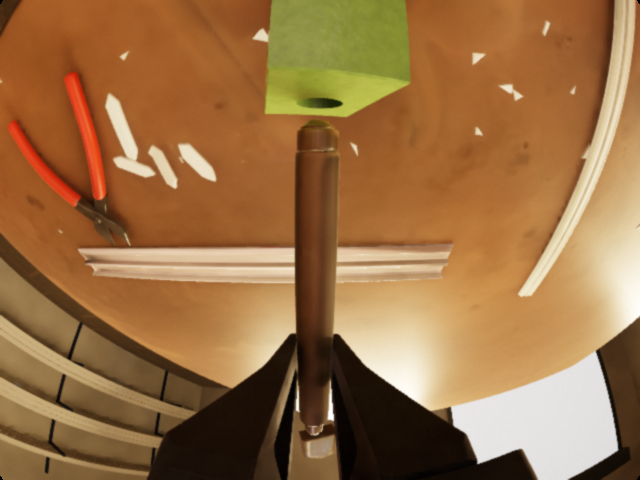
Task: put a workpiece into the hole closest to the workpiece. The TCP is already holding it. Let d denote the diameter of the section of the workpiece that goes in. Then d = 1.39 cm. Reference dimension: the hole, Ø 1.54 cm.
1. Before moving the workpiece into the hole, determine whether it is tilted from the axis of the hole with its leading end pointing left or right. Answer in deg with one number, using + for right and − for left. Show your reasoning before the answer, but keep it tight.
Leading end at (318, 121)
50 mm back along its center line: (315, 270)
If it were straight, that would be at (316, 272)
The difference has a component of 0.5 px left
At about 2.9 px/mm, that's 0.5 / 2.9 = 0.2 mm
Its rear end leans asin(0.2 / 50) = 0° that way
Answer: 0

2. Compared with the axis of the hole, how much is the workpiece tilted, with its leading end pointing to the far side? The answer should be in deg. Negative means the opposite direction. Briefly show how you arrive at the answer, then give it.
Leading end at (318, 121)
50 mm back along its center line: (315, 270)
If it were straight, that would be at (316, 272)
The difference has a component of 1.2 px to the far side
At about 1.06 px/mm, that's 1.2 / 1.06 = 1.1 mm
Its rear end leans asin(1.1 / 50) = 1° that way, so its leading end points to the near side
Answer: -1

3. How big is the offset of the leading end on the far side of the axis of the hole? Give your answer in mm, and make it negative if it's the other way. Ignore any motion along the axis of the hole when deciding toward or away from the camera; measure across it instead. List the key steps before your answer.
Leading end at (318, 121), hole at (319, 103)
Gap along the axis ≈ 7.0 mm
Pushed straight in, it lands at (318, 100)
Its miss has a component of 3.3 px to the near side
Scale that way ≈ 0.72 px/mm
Offset = 3.3 / 0.72 = 4.6 mm
Answer: -4.6

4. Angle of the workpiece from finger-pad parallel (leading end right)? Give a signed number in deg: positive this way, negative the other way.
0
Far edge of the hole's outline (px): (319, 108)
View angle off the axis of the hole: 76 deg
